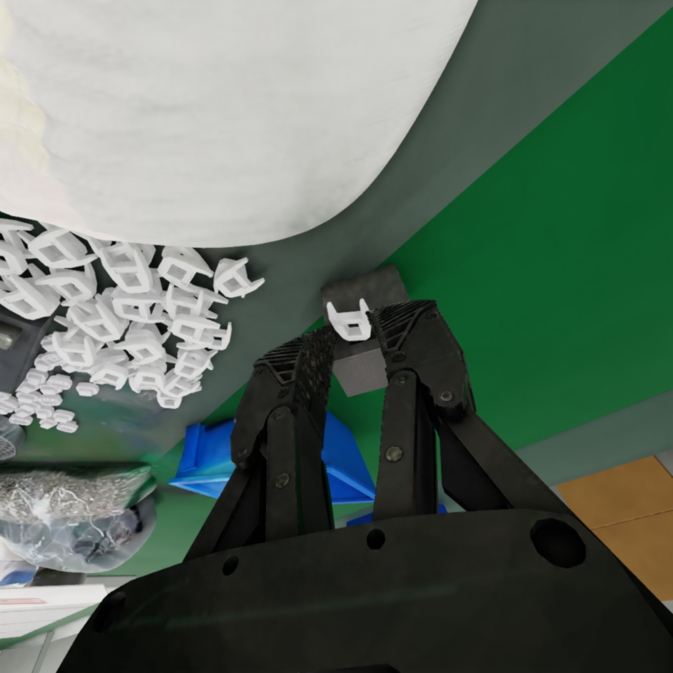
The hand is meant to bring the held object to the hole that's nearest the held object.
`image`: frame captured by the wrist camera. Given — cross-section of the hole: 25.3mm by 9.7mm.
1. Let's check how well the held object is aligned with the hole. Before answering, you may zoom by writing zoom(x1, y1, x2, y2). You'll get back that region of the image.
zoom(290, 270, 390, 370)
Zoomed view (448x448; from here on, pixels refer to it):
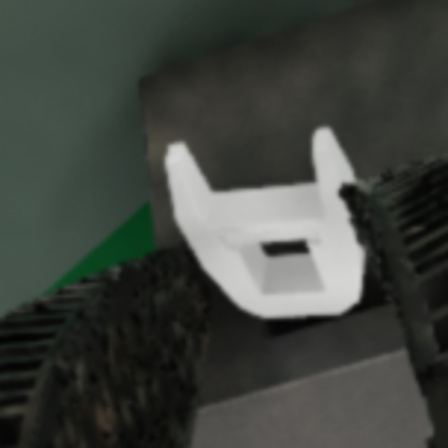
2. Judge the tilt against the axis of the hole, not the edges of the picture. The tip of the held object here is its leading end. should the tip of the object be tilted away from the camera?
no
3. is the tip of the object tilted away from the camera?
yes
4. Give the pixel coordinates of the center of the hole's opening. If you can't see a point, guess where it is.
(342, 290)
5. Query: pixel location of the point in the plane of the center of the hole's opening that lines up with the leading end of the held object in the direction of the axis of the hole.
(308, 304)
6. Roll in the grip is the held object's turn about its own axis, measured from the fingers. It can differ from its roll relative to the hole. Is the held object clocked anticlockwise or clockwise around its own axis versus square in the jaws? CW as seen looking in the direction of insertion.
Clockwise
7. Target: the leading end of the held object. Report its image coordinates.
(305, 298)
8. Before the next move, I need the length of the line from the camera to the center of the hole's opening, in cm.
18.7 cm
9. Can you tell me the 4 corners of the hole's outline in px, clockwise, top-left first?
(252, 291), (422, 240), (437, 289), (260, 341)
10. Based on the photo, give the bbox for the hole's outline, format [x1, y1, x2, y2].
[252, 240, 437, 341]
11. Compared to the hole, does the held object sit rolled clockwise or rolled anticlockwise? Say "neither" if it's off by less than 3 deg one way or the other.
Clockwise
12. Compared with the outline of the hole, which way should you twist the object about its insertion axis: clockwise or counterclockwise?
Twist it counterclockwise.
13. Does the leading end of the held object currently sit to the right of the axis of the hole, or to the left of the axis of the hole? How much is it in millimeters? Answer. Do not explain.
Left, 5.1 mm
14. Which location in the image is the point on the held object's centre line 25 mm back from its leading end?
(256, 180)
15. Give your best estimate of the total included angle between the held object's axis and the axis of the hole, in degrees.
3.7 deg
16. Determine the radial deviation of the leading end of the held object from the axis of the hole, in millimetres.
5.1 mm
